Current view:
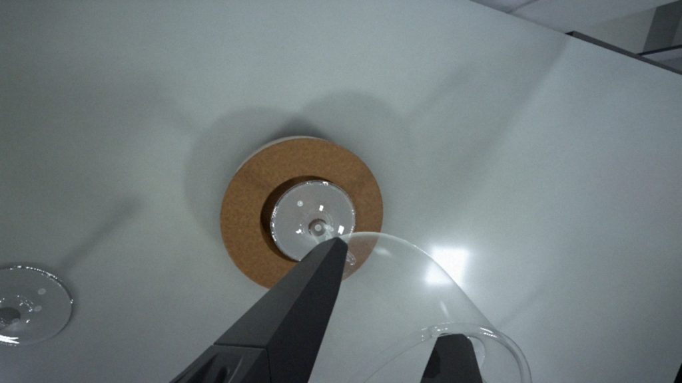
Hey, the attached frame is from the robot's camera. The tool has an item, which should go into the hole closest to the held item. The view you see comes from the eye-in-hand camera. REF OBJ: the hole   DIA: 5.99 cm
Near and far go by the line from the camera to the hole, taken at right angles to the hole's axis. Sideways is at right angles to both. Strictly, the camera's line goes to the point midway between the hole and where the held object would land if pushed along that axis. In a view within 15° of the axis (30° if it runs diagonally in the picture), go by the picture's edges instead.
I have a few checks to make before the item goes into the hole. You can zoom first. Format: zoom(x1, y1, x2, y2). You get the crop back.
zoom(140, 73, 450, 383)
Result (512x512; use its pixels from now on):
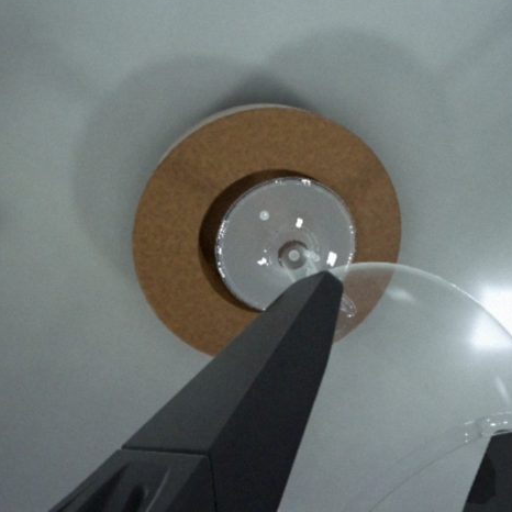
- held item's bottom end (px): [288, 245]
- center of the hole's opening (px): [276, 243]
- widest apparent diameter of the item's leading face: 142 px
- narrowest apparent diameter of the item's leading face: 131 px
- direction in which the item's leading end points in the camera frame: [-0.26, -0.22, 0.94]
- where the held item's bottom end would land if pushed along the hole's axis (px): [287, 245]
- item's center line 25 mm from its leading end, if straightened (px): [300, 268]
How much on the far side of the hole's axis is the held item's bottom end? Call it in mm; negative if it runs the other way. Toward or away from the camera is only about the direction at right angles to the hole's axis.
2.8
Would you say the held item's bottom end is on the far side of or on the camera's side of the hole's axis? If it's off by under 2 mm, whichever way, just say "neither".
far side
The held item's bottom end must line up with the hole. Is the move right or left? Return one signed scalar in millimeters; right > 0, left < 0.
-3.7
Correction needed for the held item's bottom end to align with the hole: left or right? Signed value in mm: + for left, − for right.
3.7
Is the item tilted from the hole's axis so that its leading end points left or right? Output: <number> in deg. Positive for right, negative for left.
0
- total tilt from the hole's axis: 0°
